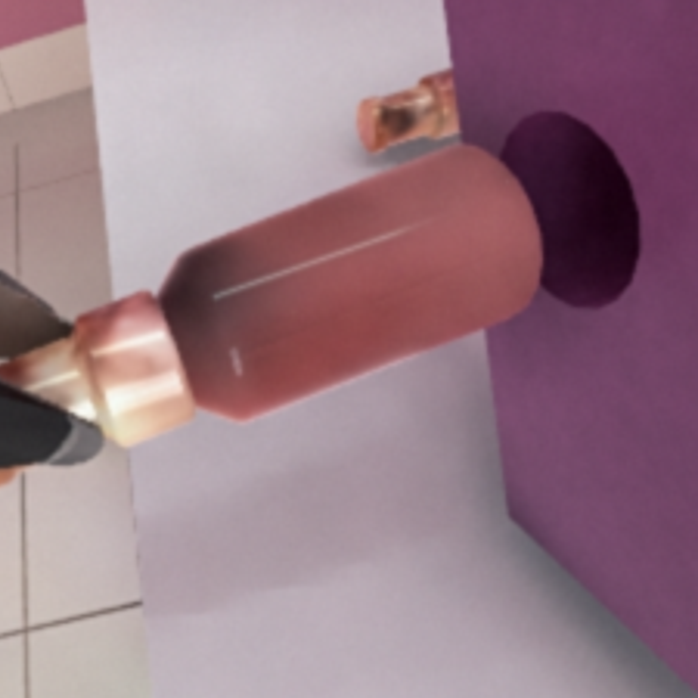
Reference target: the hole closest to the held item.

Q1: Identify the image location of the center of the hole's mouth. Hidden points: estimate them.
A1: [560, 212]
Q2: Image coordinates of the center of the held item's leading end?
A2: [490, 226]
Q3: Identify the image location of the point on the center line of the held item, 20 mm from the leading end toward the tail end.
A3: [311, 296]
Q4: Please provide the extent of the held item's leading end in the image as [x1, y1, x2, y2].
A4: [439, 139, 552, 309]
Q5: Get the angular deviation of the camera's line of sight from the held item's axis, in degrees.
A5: 61
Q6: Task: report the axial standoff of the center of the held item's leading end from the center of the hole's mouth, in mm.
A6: 5.0
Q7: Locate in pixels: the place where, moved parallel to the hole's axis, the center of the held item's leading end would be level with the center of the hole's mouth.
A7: [535, 210]
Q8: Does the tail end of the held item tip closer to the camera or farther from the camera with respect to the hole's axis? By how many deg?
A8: 0 deg
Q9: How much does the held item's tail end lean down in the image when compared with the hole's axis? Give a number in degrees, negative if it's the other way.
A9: 1
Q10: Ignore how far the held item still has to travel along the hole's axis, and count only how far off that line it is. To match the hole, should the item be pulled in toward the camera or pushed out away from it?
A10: Pulled in
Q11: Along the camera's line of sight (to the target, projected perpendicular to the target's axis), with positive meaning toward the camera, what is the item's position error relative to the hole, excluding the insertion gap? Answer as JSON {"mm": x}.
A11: {"mm": -3.6}
